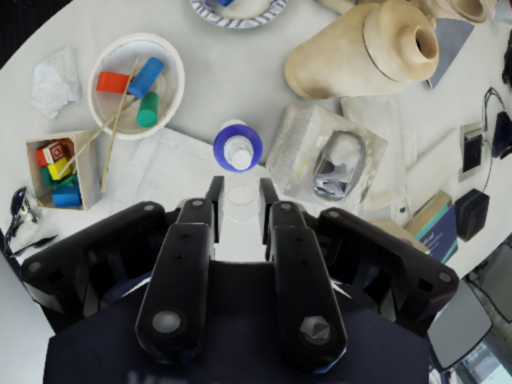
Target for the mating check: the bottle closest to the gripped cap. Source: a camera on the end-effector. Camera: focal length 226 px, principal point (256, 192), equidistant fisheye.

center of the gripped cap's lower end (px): (240, 189)
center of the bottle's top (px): (241, 160)
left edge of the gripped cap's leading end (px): (224, 190)
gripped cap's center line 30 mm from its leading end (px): (241, 200)

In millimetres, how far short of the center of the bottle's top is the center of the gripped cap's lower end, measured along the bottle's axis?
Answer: Can't tell exactly when looking along the axis: probably 24 to 42 mm. A look from the side would settle it.
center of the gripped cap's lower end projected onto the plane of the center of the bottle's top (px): (238, 177)

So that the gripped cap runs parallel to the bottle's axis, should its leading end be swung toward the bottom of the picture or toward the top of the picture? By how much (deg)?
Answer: up, 8 degrees

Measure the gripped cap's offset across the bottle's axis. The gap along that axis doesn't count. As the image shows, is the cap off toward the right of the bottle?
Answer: No

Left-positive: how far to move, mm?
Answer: -2 mm

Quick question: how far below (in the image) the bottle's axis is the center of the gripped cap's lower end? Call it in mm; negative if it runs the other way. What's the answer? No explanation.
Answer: +14
